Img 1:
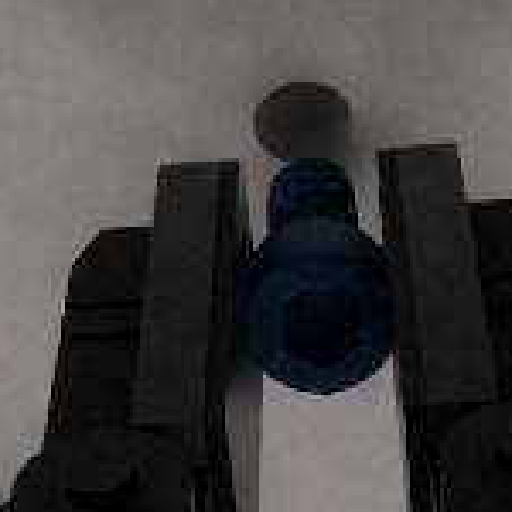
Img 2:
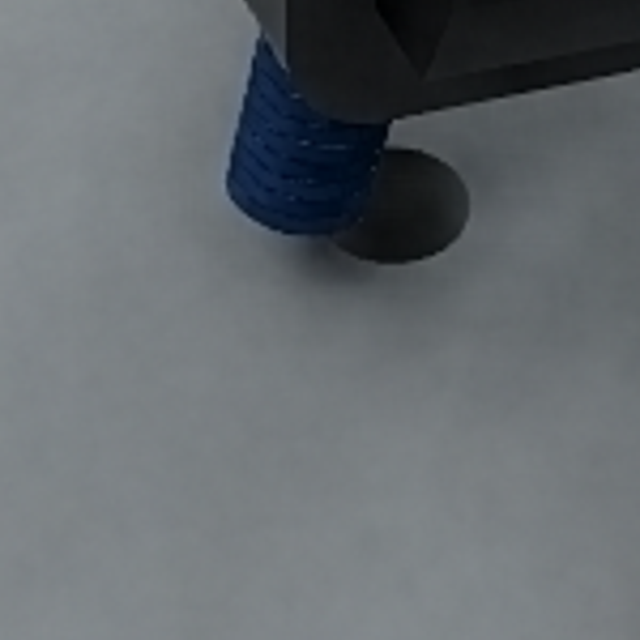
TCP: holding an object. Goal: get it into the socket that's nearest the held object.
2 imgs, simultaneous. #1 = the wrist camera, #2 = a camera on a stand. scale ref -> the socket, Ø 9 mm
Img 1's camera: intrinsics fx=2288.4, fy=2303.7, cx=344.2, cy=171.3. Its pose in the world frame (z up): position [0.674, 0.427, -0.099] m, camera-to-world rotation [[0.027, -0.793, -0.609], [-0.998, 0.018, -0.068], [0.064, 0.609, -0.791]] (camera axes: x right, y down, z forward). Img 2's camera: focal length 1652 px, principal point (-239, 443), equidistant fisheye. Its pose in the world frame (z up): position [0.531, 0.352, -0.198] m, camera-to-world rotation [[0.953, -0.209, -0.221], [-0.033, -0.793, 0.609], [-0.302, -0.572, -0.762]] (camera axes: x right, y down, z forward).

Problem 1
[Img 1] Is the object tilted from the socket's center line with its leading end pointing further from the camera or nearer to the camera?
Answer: further
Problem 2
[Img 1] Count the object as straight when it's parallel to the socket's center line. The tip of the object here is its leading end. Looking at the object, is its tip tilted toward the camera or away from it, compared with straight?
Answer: away
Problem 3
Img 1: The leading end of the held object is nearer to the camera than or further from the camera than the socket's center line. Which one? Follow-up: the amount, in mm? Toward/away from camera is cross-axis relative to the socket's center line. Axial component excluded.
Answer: further, 6 mm
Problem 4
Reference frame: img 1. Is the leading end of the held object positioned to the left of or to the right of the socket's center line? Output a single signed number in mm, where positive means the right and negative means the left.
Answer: 0
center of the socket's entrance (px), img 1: (303, 123)
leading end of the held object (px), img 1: (310, 196)
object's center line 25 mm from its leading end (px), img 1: (320, 309)
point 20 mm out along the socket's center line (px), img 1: (315, 263)
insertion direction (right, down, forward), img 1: [-0.06, -0.61, 0.79]
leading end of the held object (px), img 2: (295, 189)
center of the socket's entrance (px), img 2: (392, 202)
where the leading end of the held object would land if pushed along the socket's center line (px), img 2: (299, 230)
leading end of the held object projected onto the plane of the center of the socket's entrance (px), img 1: (308, 173)
